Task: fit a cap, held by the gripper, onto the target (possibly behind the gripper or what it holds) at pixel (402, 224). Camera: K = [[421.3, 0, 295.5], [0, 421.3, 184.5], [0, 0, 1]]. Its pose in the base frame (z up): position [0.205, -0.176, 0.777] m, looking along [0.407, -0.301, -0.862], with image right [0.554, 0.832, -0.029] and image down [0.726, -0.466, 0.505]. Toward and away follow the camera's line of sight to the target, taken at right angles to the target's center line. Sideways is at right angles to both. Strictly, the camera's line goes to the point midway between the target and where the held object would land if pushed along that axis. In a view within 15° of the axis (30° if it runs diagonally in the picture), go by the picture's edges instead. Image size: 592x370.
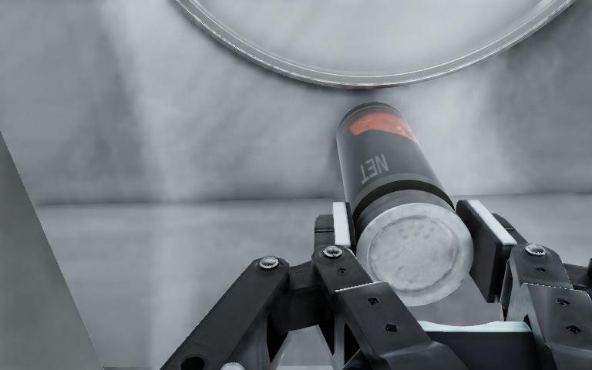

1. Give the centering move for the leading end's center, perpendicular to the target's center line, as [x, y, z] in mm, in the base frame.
[-0.2, 0.6, 0.0]
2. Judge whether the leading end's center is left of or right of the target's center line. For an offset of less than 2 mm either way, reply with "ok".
ok
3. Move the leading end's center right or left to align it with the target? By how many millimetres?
Right, 0.6 mm
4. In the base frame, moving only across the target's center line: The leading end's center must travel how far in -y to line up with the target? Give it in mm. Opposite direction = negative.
-0.6
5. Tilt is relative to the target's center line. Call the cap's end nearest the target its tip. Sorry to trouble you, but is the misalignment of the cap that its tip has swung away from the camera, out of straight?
Yes
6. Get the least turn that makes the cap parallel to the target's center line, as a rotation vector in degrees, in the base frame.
[5, 8, 0]
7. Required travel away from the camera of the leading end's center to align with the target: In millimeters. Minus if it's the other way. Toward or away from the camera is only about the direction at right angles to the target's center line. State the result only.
-0.3
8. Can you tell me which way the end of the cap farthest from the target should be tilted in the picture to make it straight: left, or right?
Left
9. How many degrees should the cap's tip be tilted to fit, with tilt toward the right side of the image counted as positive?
2.9°
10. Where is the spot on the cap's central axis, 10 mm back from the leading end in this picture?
(411, 253)
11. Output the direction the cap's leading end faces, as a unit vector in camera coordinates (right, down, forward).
[0.04, -0.36, 0.93]
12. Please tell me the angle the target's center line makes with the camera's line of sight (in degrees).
37.5°
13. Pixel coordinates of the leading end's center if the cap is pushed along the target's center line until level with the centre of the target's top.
(401, 225)
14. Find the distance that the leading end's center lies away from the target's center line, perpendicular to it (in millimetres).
0.7 mm
